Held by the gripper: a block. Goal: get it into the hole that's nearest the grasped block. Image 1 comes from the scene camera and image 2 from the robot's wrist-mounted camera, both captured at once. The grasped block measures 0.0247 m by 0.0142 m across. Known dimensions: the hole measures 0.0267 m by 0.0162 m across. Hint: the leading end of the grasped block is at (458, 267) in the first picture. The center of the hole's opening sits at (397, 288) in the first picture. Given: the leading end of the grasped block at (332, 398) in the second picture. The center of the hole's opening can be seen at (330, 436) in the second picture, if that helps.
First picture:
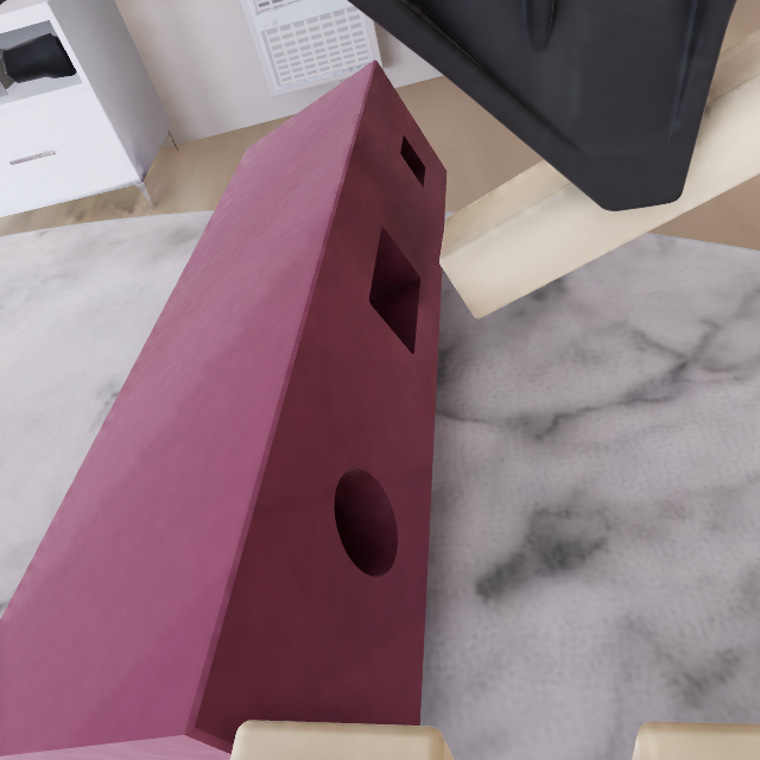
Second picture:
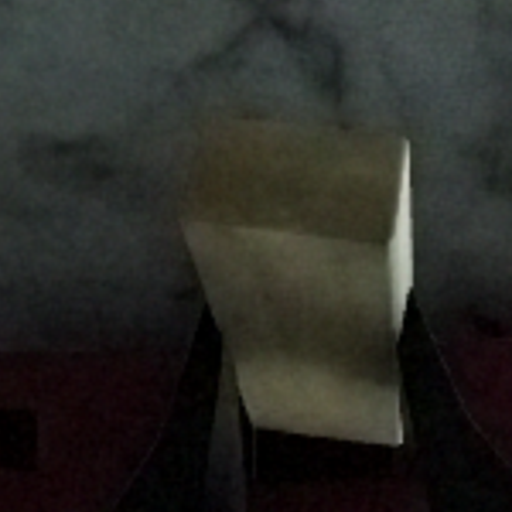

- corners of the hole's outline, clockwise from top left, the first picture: (381, 225), (420, 277), (413, 356), (368, 301)
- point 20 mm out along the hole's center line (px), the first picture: (482, 247)
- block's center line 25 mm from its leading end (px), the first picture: (575, 202)
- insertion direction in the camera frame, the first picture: [-0.82, 0.34, 0.46]
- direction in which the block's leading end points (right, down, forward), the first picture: [-0.82, 0.42, 0.40]
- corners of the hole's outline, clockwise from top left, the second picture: (251, 396), (404, 391), (411, 476), (253, 482)
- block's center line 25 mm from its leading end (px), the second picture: (322, 342)
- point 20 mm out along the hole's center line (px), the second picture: (335, 395)
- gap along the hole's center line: 13.7 mm
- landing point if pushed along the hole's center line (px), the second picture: (329, 426)
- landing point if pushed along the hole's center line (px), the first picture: (402, 294)
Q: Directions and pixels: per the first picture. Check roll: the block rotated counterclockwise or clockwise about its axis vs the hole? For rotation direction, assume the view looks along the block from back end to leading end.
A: clockwise
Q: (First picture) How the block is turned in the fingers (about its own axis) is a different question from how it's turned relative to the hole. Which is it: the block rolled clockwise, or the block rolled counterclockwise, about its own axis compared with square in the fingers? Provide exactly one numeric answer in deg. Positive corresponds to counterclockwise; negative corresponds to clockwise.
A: -13
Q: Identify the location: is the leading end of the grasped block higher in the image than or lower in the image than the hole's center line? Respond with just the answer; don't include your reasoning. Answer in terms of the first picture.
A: lower
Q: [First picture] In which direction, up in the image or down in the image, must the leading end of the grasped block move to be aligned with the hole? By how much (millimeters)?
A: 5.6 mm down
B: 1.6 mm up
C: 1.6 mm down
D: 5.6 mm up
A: B
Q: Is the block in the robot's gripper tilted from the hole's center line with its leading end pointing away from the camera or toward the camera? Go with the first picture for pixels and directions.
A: toward
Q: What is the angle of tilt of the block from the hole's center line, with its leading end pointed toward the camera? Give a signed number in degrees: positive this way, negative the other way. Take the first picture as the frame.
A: 4
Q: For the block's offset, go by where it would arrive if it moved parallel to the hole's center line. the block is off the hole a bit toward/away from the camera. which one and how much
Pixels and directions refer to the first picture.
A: away, 1.0 mm
